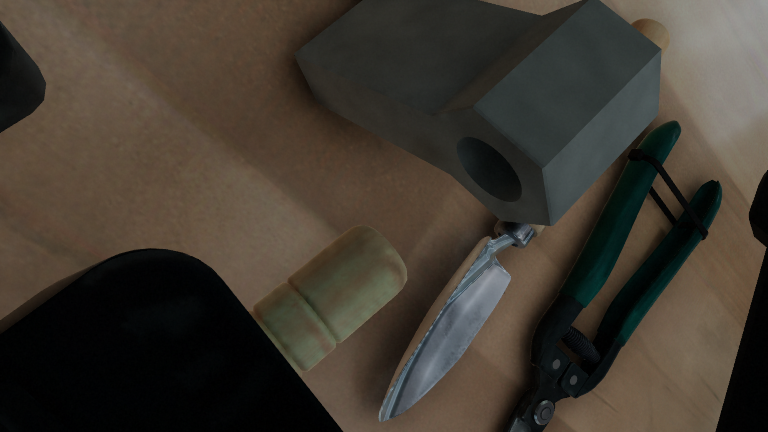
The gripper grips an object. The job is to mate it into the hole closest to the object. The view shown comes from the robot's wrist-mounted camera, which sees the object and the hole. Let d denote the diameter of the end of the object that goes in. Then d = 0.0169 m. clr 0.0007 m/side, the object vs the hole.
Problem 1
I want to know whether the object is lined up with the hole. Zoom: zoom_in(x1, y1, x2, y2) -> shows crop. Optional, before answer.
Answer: zoom_in(270, 20, 610, 360)
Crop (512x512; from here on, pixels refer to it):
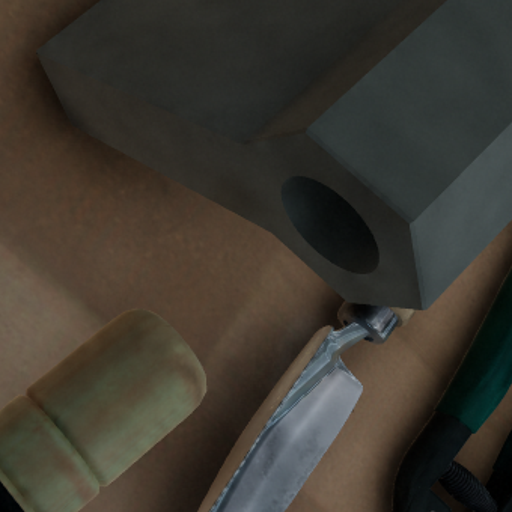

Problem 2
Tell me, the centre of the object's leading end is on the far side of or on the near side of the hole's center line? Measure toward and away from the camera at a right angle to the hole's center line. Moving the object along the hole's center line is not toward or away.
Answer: Far side

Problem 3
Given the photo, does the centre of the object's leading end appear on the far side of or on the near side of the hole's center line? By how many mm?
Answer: 3.2 mm to the far side

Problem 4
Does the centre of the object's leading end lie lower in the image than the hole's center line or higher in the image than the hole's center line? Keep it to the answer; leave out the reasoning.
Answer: Higher

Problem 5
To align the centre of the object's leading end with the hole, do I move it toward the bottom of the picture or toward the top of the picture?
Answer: Down

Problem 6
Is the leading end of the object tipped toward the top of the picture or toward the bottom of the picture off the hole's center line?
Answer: Down

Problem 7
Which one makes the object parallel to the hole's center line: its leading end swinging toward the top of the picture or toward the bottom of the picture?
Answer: Up

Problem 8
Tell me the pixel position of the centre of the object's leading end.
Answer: [178, 344]

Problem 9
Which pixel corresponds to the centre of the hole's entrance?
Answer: [328, 226]

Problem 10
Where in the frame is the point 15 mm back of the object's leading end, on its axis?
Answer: [95, 413]

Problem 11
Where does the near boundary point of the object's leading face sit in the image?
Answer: [187, 334]

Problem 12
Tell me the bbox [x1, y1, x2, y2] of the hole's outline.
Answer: [281, 175, 379, 273]

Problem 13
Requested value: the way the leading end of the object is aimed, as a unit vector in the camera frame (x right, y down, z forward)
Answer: [0.75, -0.61, 0.27]

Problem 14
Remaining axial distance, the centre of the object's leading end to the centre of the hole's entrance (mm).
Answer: 27.8 mm

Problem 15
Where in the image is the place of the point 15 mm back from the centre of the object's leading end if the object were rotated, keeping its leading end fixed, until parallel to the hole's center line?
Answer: [100, 418]

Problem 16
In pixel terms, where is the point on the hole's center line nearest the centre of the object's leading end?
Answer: [195, 354]

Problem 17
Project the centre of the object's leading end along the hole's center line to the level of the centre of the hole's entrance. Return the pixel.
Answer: [308, 219]
